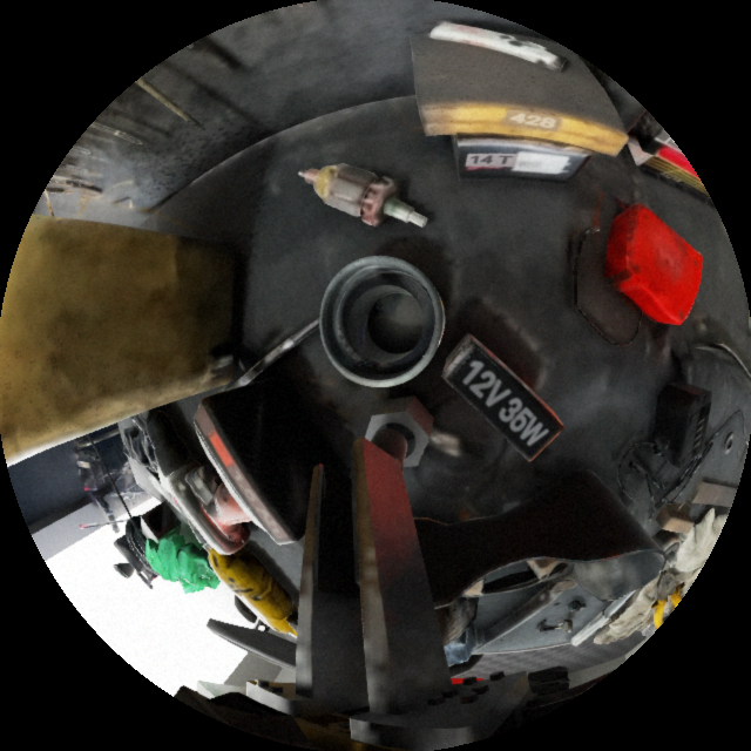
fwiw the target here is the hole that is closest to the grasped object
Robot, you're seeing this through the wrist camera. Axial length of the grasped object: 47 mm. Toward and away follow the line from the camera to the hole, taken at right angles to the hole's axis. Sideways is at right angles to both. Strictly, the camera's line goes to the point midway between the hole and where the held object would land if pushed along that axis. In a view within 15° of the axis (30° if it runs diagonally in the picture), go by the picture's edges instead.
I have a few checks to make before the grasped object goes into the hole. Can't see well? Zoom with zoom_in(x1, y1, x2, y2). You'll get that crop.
zoom_in(350, 370, 470, 490)
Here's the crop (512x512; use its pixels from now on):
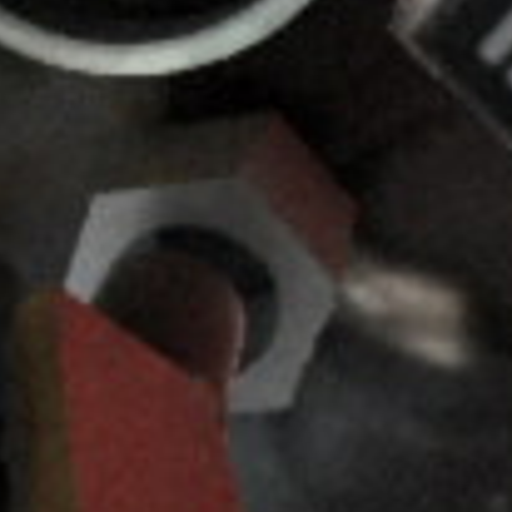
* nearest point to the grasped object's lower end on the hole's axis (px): (174, 337)
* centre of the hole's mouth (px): (191, 304)

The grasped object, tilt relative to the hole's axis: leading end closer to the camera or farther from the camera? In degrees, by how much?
4 degrees closer

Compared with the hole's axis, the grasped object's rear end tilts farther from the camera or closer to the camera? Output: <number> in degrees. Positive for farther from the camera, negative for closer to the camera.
4
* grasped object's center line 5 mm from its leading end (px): (160, 337)
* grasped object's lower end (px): (168, 317)
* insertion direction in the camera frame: [0.28, -0.18, 0.94]
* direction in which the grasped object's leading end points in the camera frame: [0.24, -0.27, 0.93]

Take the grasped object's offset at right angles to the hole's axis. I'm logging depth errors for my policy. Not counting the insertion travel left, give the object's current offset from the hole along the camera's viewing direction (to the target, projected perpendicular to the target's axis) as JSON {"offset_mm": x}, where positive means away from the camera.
{"offset_mm": -2.2}

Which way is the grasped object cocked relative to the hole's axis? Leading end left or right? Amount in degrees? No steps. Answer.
4 degrees left
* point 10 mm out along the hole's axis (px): (175, 336)
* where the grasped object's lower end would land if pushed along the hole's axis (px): (185, 285)
